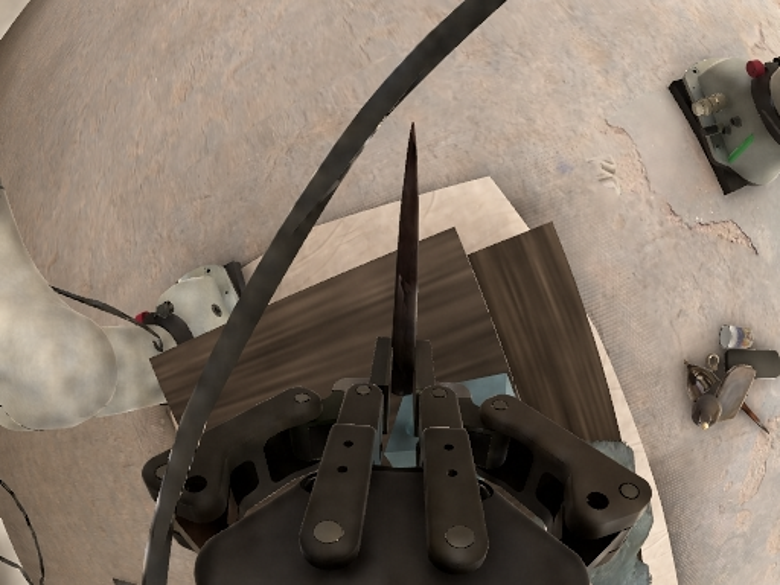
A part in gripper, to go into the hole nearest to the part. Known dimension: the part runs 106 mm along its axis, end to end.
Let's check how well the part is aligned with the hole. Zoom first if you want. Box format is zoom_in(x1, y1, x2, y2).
zoom_in(260, 250, 460, 450)
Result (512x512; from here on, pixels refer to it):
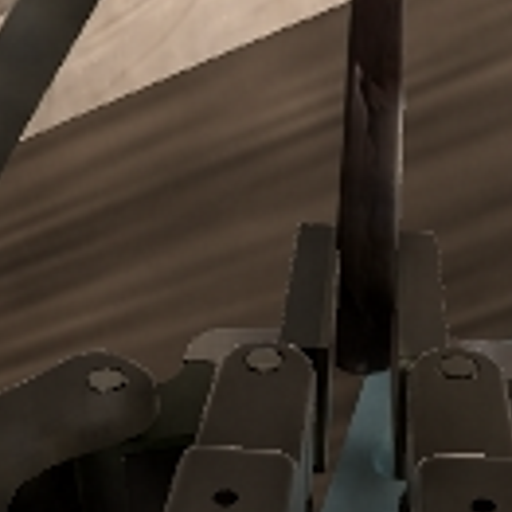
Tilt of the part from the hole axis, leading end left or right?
left
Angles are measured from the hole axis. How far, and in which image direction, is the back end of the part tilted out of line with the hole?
25° to the right
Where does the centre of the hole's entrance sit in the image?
(411, 444)
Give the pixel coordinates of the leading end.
(361, 357)
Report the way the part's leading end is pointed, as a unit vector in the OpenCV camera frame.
[-0.03, 0.91, 0.41]
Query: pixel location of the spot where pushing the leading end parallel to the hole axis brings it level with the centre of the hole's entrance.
(411, 444)
